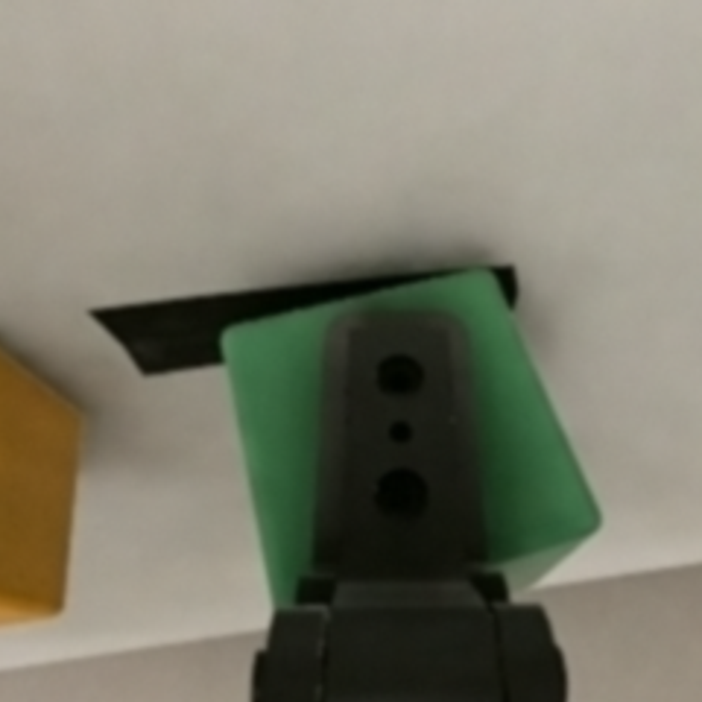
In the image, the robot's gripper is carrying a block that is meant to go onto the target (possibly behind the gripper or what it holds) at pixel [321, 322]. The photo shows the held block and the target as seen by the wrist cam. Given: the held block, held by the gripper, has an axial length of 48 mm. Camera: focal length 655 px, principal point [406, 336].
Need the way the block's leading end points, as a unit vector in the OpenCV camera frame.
[-0.29, -0.83, 0.47]
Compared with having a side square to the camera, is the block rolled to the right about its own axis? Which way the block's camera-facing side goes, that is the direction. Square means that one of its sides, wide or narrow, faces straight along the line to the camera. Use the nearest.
Yes
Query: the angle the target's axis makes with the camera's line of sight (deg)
59°
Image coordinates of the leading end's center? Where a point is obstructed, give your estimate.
[362, 357]
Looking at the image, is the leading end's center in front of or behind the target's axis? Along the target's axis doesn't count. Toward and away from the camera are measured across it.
In front
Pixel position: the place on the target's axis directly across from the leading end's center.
[326, 374]
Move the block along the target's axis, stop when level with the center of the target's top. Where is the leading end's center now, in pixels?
[355, 304]
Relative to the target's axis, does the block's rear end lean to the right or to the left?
Right
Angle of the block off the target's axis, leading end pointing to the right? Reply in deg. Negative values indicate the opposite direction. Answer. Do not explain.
-9
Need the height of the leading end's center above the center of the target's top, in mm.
13 mm
